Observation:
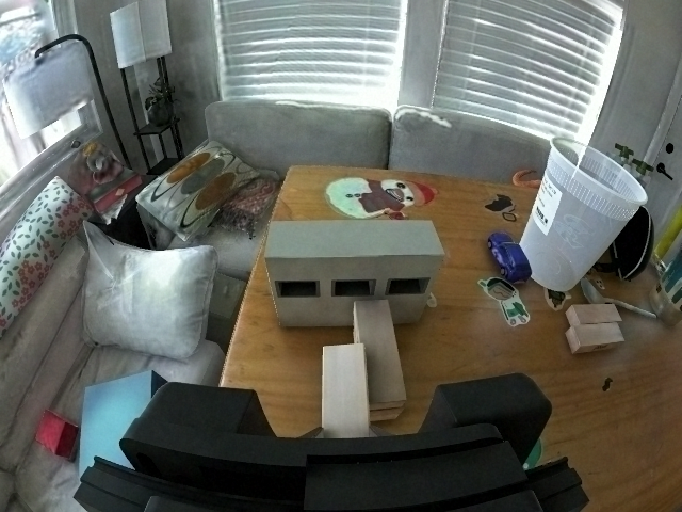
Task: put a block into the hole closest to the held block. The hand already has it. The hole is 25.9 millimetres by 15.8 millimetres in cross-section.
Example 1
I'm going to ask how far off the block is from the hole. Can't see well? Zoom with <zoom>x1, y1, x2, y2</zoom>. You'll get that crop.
<zoom>240, 230, 450, 440</zoom>
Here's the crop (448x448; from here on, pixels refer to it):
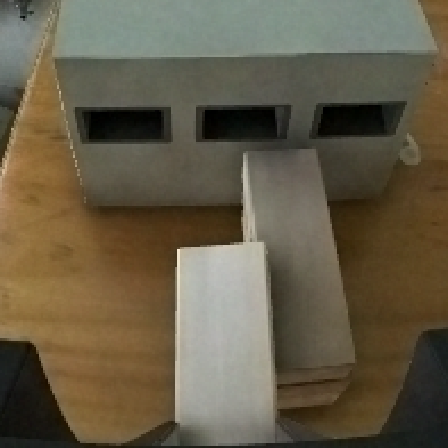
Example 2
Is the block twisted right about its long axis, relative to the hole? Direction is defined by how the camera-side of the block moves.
no
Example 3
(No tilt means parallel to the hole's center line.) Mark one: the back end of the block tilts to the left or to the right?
left
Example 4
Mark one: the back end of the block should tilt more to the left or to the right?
right
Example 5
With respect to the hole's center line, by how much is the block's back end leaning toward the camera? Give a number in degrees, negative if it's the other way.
0
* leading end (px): (223, 255)
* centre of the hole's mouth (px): (242, 123)
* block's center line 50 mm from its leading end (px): (228, 427)
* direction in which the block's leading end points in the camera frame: [-0.02, -0.71, 0.71]
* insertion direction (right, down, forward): [-0.05, -0.71, 0.70]
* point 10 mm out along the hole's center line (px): (244, 148)
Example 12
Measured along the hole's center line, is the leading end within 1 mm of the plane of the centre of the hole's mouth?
no
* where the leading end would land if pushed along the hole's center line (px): (216, 125)
